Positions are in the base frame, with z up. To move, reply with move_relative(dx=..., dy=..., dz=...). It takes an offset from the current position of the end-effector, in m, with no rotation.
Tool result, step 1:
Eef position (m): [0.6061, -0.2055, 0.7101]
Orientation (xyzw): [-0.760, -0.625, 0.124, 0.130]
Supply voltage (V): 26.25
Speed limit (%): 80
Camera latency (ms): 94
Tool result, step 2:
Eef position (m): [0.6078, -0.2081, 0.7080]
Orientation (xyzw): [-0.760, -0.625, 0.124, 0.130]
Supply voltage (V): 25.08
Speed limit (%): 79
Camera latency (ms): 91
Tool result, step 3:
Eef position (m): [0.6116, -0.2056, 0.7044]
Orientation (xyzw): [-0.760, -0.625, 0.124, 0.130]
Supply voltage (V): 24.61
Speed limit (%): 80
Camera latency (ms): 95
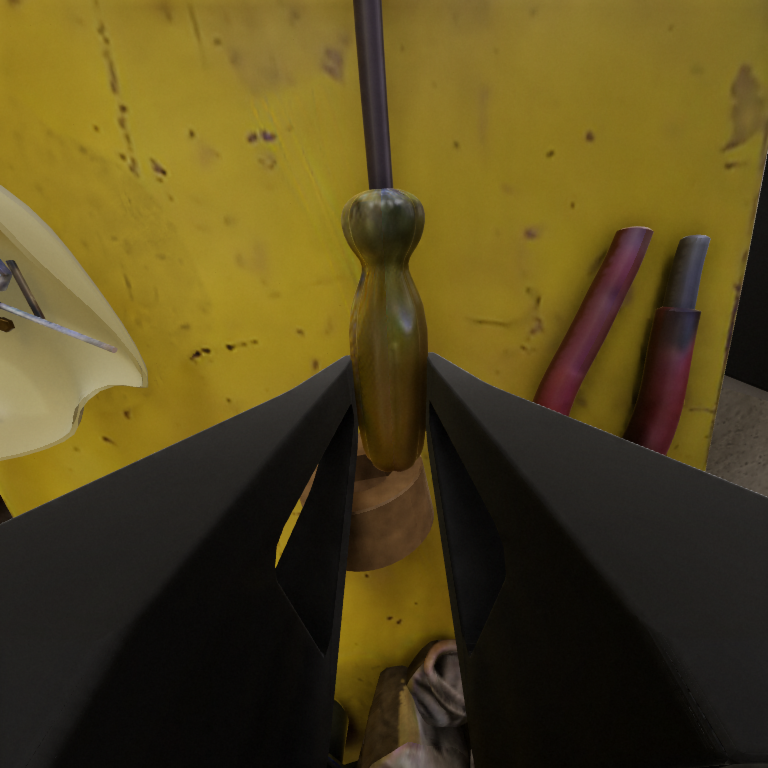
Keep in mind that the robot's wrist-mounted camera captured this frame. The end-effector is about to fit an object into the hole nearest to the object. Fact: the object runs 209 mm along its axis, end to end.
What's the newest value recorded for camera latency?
95 ms

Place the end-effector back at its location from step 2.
move_relative(dx=-0.0038, dy=-0.0025, dz=0.0036)

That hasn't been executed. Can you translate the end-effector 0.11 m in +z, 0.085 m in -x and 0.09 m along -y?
move_relative(dx=-0.0850, dy=-0.0900, dz=0.1100)
